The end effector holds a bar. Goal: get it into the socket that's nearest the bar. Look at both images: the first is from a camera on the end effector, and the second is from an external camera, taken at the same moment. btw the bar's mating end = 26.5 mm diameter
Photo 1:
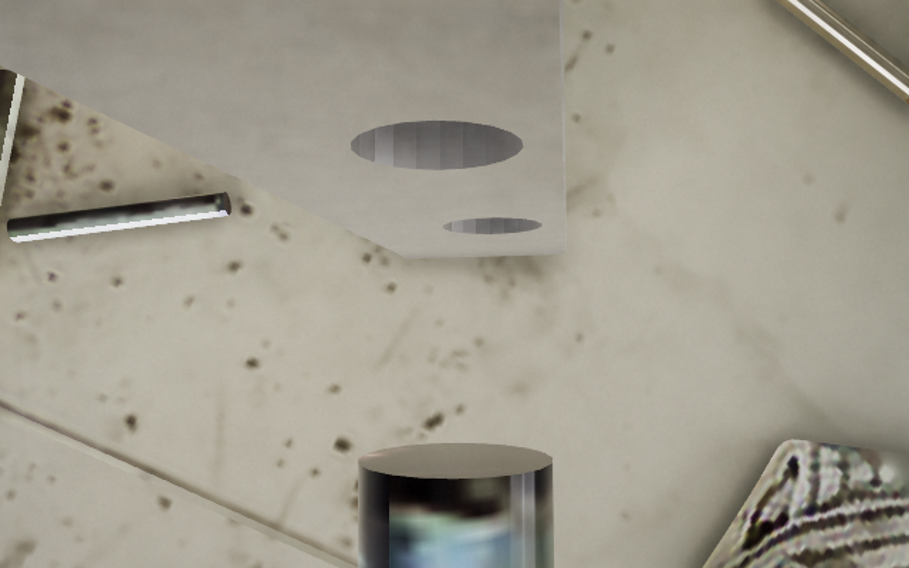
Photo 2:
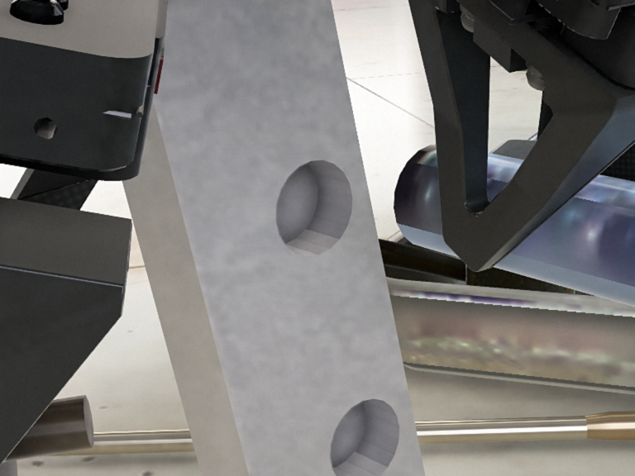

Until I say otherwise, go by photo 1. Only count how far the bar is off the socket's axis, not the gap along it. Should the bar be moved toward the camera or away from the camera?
away from the camera

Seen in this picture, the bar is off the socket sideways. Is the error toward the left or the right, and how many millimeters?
Toward the right, 2.3 mm

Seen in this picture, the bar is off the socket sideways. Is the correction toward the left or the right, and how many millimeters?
Toward the left, 2.3 mm
